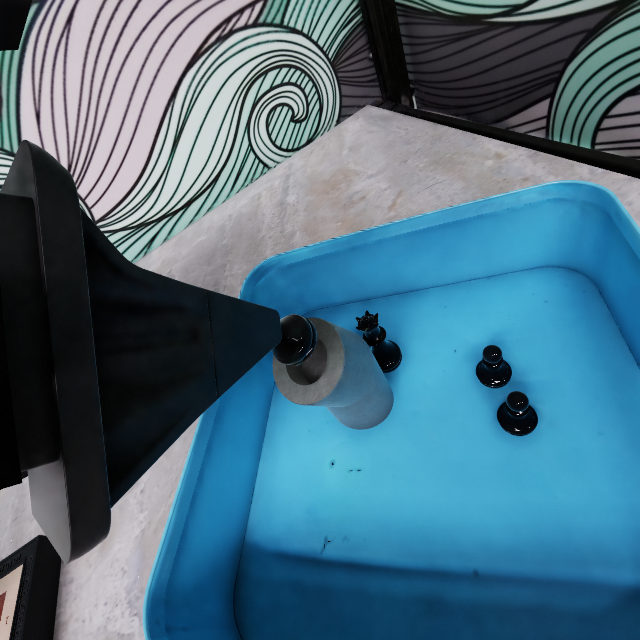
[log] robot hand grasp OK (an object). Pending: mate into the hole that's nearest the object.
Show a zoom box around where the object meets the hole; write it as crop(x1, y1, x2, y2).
crop(250, 270, 390, 410)
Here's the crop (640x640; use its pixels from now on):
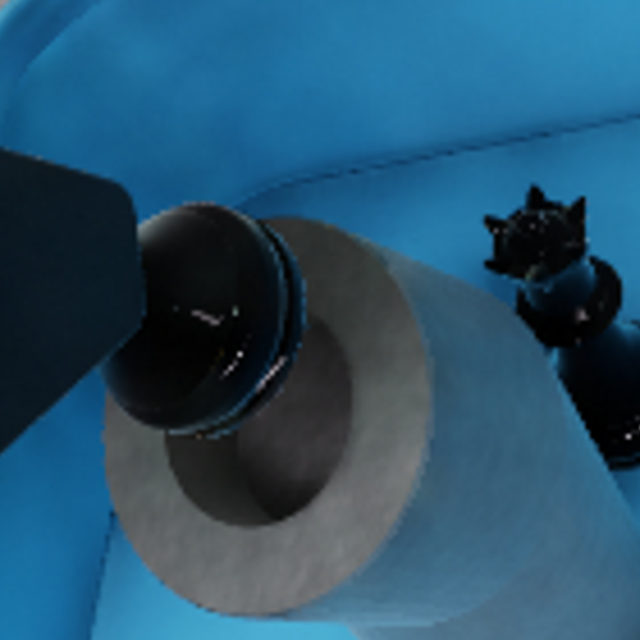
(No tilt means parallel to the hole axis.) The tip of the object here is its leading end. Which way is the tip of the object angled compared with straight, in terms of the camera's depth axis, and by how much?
Toward the camera, 8°
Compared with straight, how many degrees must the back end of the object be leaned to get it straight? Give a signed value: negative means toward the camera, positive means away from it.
-8°
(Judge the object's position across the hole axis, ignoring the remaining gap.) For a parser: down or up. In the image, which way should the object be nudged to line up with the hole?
down
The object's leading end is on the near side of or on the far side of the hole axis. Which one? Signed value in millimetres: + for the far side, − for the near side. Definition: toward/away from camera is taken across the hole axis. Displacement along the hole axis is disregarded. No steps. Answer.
-2.3
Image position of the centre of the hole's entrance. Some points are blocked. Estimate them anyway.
[254, 411]
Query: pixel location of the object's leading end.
[223, 327]
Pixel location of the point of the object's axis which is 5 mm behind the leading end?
[182, 314]
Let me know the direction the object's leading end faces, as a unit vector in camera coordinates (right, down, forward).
[0.65, 0.25, 0.72]
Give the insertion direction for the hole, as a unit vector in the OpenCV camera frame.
[0.54, 0.23, 0.81]
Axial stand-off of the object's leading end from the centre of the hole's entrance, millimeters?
10.6 mm
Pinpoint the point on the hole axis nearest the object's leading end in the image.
[184, 394]
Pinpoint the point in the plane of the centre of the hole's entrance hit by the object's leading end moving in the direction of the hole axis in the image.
[292, 348]
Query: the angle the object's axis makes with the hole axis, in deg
8
